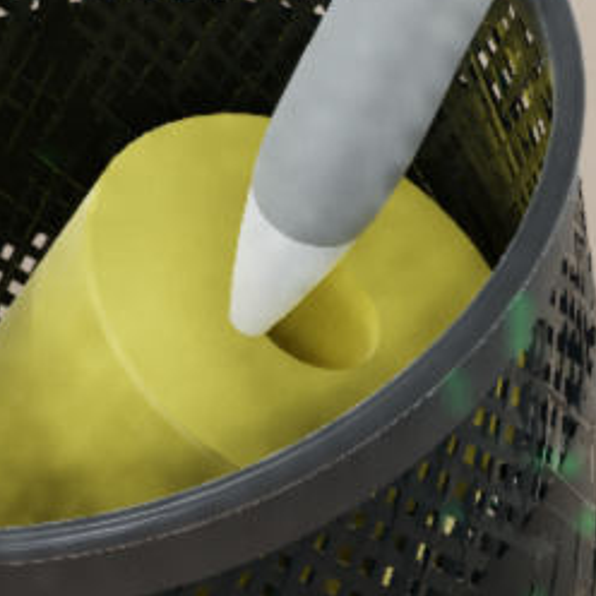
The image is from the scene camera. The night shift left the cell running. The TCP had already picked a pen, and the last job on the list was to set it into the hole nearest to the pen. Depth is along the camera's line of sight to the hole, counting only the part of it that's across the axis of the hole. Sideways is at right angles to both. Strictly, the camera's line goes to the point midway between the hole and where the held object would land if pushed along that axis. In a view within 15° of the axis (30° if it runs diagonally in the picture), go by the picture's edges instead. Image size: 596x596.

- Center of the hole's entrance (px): [312, 307]
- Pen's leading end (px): [249, 320]
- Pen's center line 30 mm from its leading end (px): [370, 81]
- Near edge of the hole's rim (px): [281, 349]
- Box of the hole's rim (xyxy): [244, 246, 380, 370]
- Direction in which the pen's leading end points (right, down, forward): [-0.32, 0.64, 0.70]
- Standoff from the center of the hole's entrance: 2.8 mm
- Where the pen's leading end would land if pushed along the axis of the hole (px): [233, 340]
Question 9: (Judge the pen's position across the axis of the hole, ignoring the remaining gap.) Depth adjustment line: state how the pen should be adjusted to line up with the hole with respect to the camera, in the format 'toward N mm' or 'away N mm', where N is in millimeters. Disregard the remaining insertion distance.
away 8.7 mm
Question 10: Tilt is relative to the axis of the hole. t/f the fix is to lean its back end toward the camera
false
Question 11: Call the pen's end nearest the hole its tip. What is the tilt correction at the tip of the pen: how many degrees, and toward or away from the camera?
5.7° toward the camera
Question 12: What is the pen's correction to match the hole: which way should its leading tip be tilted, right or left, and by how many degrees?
Left, 6.8 degrees
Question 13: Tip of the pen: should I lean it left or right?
Left.
